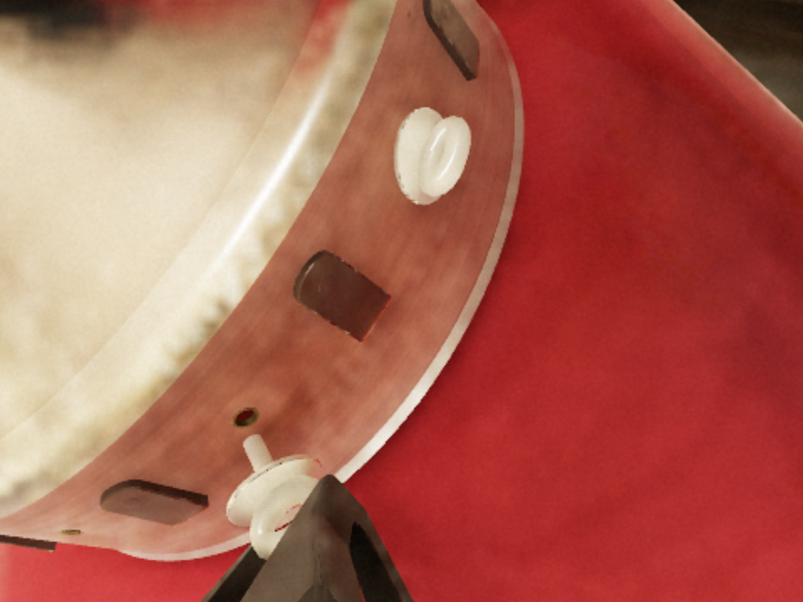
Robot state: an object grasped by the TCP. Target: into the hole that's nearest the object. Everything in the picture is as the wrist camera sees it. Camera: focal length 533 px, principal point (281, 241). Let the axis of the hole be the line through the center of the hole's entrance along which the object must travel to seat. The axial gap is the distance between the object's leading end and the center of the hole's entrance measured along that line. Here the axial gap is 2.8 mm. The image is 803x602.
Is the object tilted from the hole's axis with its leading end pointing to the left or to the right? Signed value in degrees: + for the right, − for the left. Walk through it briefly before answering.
Leading end at (252, 441)
20 mm back along its center line: (282, 505)
If it were straight, that would be at (277, 504)
The difference has a component of 4.7 px to the right
At about 4.02 px/mm, that's 4.7 / 4.02 = 1.2 mm
Its back end leans asin(1.2 / 20) = 3° that way, so its leading end points to the left
Final answer: -3
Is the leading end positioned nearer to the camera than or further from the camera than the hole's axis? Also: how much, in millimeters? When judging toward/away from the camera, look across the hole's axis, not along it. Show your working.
Leading end at (252, 441), hole at (246, 418)
Gap along the axis ≈ 2.8 mm
Pushed straight in, it lands at (249, 433)
Its miss has a component of 14.5 px further from the camera
Scale that way ≈ 2.17 px/mm
Offset = 14.5 / 2.17 = 6.7 mm
Final answer: further, 6.7 mm
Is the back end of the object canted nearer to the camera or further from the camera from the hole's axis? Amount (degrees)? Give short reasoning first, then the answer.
Leading end at (252, 441)
20 mm back along its center line: (282, 505)
If it were straight, that would be at (277, 504)
The difference has a component of 3.2 px further from the camera
At about 2.03 px/mm, that's 3.2 / 2.03 = 1.6 mm
Its back end leans asin(1.6 / 20) = 5° that way, so its leading end points nearer to the camera
Final answer: further, 5 degrees
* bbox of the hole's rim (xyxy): [235, 410, 256, 426]
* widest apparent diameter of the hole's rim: 23 px
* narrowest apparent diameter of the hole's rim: 14 px
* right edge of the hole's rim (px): (256, 413)
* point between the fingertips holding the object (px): (309, 523)
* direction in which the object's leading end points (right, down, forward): [-0.43, -0.55, 0.72]
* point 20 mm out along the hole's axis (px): (271, 480)
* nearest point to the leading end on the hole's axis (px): (249, 426)
